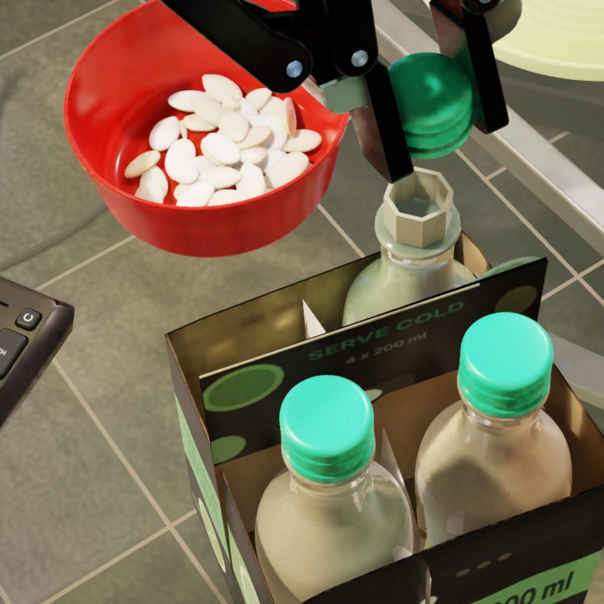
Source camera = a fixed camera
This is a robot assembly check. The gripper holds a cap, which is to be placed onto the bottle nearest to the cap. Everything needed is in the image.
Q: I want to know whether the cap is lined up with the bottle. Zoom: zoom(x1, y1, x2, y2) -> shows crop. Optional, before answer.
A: zoom(300, 50, 510, 260)
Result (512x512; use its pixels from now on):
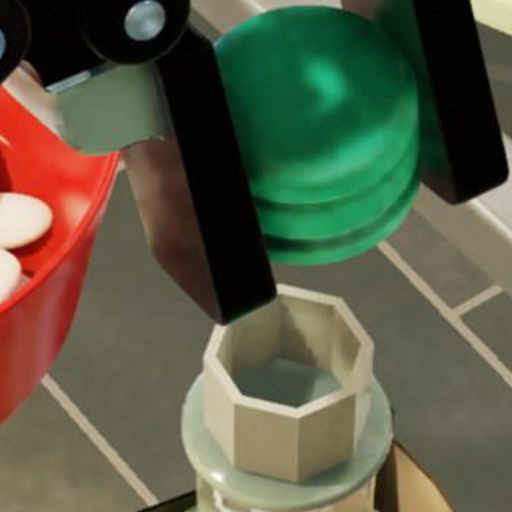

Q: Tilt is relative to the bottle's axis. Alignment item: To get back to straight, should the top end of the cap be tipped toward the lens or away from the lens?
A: The top end should be tipped 3° away from the lens.

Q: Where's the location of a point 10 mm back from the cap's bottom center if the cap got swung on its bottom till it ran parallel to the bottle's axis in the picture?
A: (310, 119)

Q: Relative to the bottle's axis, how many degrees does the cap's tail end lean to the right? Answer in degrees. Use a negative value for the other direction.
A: -4

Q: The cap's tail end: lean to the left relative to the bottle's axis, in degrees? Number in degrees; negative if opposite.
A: 4

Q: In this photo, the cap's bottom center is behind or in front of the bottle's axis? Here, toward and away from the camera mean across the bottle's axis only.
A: Behind

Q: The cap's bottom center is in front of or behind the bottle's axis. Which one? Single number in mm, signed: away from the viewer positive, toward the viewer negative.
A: 0.9

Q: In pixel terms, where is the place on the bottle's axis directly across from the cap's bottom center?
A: (292, 182)

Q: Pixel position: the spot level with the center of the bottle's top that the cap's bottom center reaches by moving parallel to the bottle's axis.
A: (304, 344)

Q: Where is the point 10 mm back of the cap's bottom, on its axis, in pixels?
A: (305, 123)

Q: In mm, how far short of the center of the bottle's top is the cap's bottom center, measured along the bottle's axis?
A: 31.5 mm

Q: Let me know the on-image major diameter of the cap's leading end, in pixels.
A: 224

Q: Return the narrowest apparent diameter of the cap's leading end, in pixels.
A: 177

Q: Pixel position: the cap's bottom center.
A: (309, 177)

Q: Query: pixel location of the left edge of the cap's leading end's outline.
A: (197, 179)

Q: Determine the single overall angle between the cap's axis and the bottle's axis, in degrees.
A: 5
